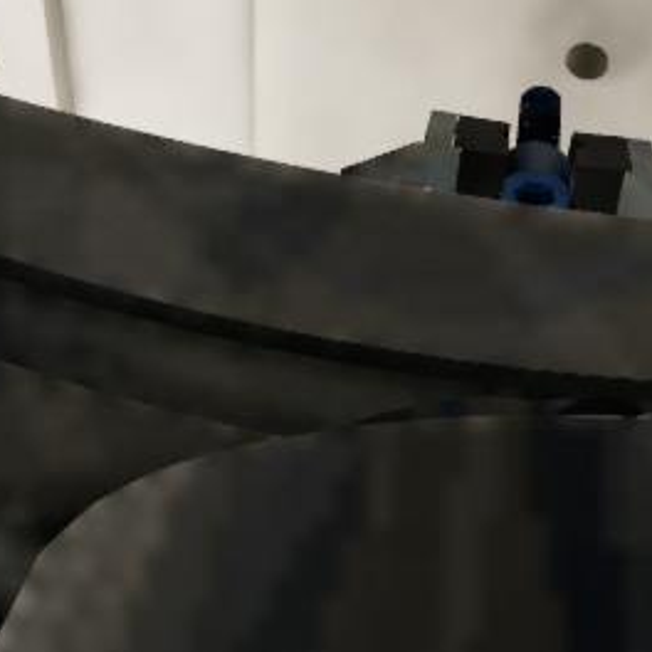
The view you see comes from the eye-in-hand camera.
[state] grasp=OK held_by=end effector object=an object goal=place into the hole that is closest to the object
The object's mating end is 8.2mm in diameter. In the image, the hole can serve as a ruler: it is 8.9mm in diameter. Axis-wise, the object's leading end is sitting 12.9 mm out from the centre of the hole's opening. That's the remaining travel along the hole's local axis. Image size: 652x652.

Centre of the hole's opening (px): [587, 62]
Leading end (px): [540, 100]
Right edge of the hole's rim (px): [608, 67]
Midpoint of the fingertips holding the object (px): [535, 157]
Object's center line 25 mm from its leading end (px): [534, 184]
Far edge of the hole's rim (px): [582, 79]
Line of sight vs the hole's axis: 35°
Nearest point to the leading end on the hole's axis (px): [578, 98]
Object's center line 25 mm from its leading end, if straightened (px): [516, 181]
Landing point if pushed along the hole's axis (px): [551, 64]
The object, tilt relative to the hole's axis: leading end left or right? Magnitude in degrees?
Left, 7°
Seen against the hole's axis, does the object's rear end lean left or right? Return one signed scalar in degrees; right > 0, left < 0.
7
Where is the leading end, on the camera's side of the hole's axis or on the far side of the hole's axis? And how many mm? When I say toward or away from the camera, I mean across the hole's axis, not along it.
Far side, 3 mm
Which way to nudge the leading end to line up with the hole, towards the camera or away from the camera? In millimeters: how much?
Towards, 3 mm
